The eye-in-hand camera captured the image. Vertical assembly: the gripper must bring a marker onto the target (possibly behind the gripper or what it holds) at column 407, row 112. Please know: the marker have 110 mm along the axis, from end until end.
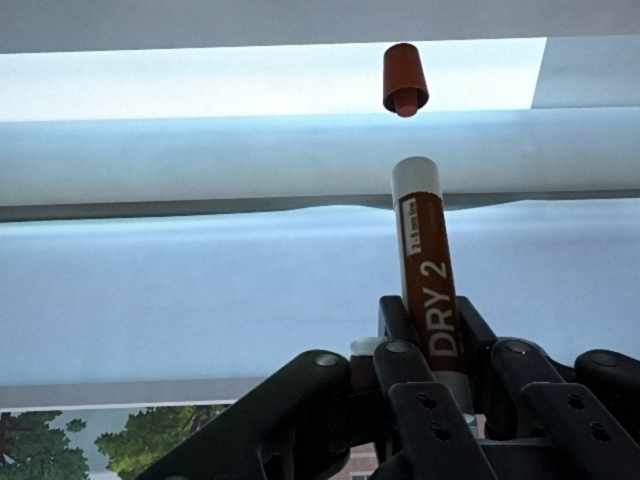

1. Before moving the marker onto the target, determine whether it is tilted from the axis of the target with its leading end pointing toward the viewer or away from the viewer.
Away
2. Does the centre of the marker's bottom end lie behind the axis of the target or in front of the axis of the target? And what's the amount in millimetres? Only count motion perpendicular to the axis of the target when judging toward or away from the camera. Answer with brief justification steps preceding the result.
Leading end at (414,171), target at (407,112)
Gap along the axis ≈ 28.8 mm
Pushed straight on, it lands at (406,106)
Its miss has a component of 5.1 px toward the viewer
Scale that way ≈ 1.41 px/mm
Offset = 5.1 / 1.41 = 3.6 mm
=> In front, 3.6 mm
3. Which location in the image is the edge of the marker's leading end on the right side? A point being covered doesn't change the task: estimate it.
(438,168)
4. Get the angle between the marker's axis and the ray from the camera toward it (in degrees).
49°
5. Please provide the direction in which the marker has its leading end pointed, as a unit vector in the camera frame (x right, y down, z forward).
[0.01, -0.83, 0.55]
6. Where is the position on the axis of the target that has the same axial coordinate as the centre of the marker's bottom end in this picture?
(414,175)
